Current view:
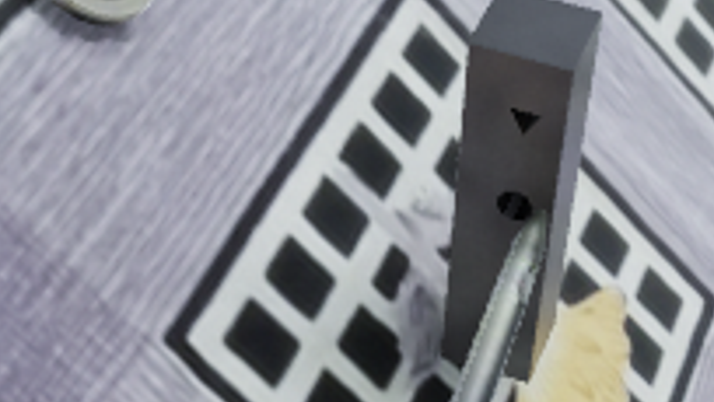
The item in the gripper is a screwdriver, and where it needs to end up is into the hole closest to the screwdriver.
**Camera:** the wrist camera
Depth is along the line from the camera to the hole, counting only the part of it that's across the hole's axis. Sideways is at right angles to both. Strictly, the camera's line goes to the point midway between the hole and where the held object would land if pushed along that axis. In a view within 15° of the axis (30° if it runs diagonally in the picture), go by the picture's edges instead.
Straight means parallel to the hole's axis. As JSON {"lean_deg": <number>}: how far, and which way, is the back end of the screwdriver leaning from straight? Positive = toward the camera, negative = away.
{"lean_deg": 15.2}
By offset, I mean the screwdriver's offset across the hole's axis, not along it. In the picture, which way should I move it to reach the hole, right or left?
left
